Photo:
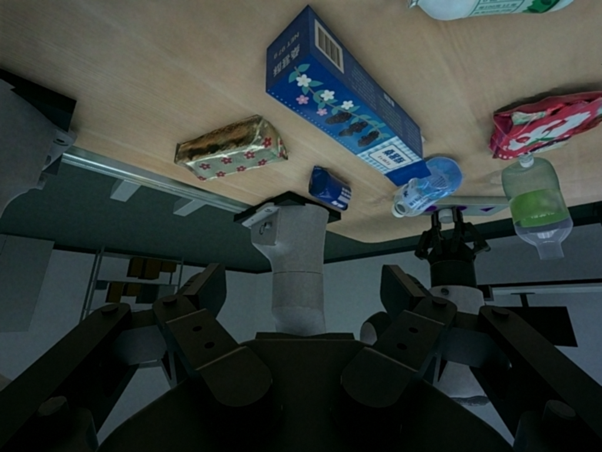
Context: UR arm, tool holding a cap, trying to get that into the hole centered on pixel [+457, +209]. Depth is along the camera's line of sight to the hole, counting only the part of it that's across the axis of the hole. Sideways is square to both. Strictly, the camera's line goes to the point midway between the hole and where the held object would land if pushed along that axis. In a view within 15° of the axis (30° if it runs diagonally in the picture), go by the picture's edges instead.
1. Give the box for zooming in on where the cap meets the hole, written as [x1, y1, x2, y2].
[400, 150, 500, 250]
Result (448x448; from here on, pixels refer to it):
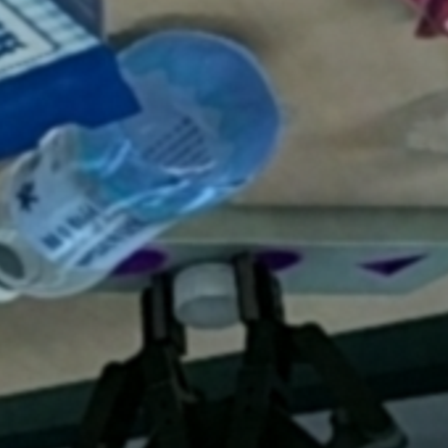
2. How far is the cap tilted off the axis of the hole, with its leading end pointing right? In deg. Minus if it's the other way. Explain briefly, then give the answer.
Leading end at (209, 282)
10 mm back along its center line: (210, 299)
If it were straight, that would be at (213, 302)
The difference has a component of 1.9 px left
At about 2.41 px/mm, that's 1.9 / 2.41 = 0.8 mm
Its tail end leans asin(0.8 / 10) = 5° that way, so its leading end points right
=> 5
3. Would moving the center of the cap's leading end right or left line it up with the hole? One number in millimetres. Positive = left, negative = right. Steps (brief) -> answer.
Leading end at (209, 282), hole at (259, 264)
Gap along the axis ≈ 8.8 mm
Pushed straight in, it lands at (206, 265)
Its miss has a component of 51.7 px left
Scale that way ≈ 2.41 px/mm
Offset = 51.7 / 2.41 = 21.5 mm
=> -21.5
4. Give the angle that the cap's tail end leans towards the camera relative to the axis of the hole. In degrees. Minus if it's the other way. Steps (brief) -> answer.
If it were straight, the cap would be seen about 72° from end-on
It's seen about 54° from end-on
Its tail end leans 72 - 54 = 18° towards the camera, so its leading end points away from the camera
=> 18
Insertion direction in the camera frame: [0.01, -0.95, 0.31]
